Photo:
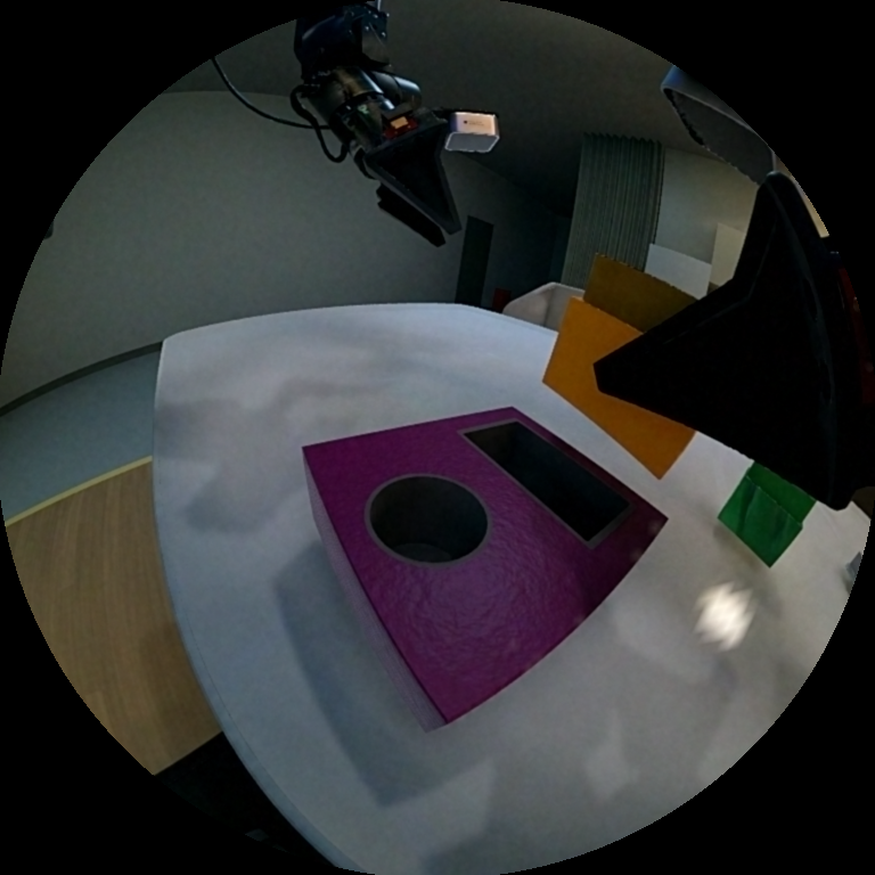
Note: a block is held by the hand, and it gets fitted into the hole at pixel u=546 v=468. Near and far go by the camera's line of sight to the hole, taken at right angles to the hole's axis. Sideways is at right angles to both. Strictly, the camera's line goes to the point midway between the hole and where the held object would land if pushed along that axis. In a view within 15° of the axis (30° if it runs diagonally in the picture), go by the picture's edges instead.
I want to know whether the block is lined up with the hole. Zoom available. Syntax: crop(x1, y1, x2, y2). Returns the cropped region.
crop(310, 240, 730, 660)
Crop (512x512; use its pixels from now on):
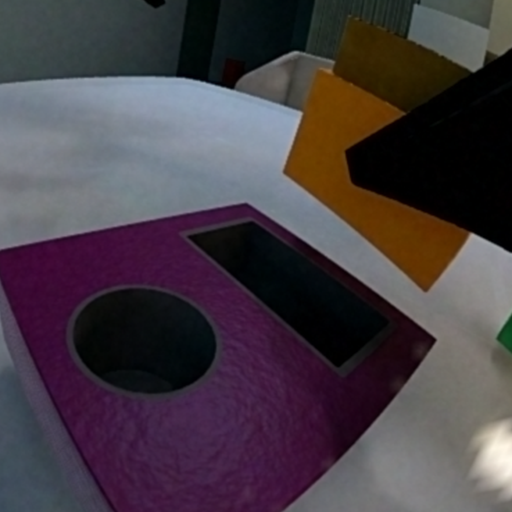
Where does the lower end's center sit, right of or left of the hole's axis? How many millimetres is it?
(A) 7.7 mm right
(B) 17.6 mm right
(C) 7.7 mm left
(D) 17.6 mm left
B
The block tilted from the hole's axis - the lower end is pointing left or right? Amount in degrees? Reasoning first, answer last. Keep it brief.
Lower end at (371, 216)
50 mm back along its center line: (435, 78)
If it were straight, that would be at (418, 71)
The difference has a component of 15.7 px right
At about 3.28 px/mm, that's 15.7 / 3.28 = 4.8 mm
Its rear end leans asin(4.8 / 50) = 6° that way, so its lower end points left
Answer: Left, 6 degrees
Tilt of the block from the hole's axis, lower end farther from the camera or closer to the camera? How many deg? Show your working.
If it were straight, the block would be seen about 72° from end-on
It's seen about 65° from end-on
Its rear end leans 72 - 65 = 7° closer to the camera, so its lower end points farther from the camera
Answer: Farther, 7 degrees
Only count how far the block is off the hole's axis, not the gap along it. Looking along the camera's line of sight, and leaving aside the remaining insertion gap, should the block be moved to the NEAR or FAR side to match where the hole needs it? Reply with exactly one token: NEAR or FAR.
NEAR
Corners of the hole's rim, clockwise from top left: (185, 236), (252, 220), (390, 321), (337, 368)
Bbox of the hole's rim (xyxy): [185, 220, 390, 368]
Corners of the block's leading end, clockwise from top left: (280, 172), (328, 162), (452, 261), (425, 294)
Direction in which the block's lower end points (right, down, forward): [-0.14, 0.75, 0.65]
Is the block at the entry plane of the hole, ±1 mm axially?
No
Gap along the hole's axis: 20.6 mm
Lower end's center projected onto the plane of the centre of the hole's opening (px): (349, 266)
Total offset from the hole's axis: 30.4 mm
